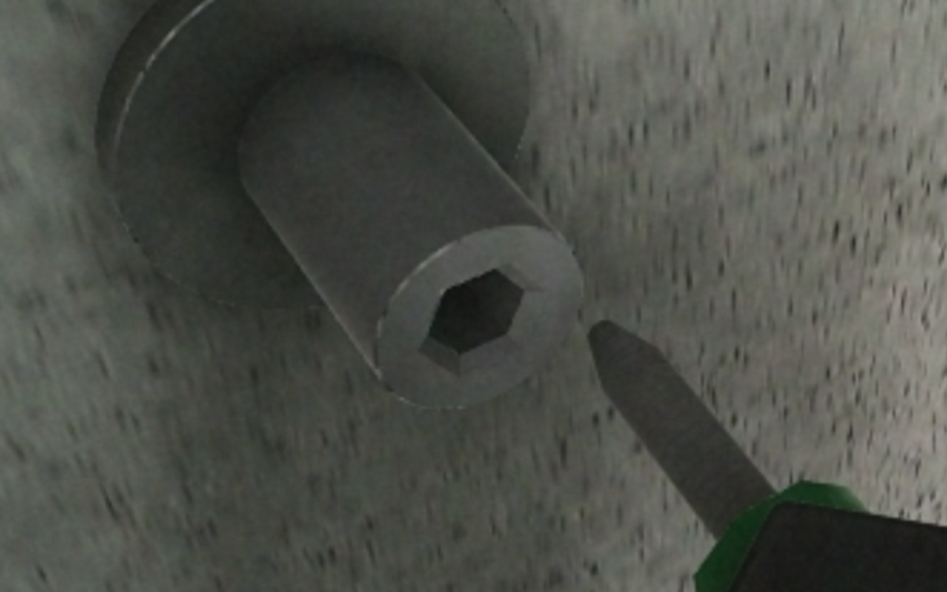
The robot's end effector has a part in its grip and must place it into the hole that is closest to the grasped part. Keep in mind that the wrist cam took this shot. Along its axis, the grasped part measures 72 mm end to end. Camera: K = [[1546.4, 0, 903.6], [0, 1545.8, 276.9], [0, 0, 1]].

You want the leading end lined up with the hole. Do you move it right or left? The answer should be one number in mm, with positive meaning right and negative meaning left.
-8.1
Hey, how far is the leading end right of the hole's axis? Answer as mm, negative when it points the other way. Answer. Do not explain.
+8.1
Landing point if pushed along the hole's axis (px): (579, 306)
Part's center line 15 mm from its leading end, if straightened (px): (679, 423)
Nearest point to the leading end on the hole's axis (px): (504, 347)
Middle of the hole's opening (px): (484, 321)
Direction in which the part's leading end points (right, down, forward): [-0.59, -0.59, 0.55]
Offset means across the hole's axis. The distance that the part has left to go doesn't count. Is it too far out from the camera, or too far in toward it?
Too far out from the camera, 7.0 mm.
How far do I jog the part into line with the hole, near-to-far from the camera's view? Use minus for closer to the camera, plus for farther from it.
-7.0 mm
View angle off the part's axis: 50 degrees
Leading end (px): (600, 330)
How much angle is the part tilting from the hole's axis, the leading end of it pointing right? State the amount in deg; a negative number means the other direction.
+2
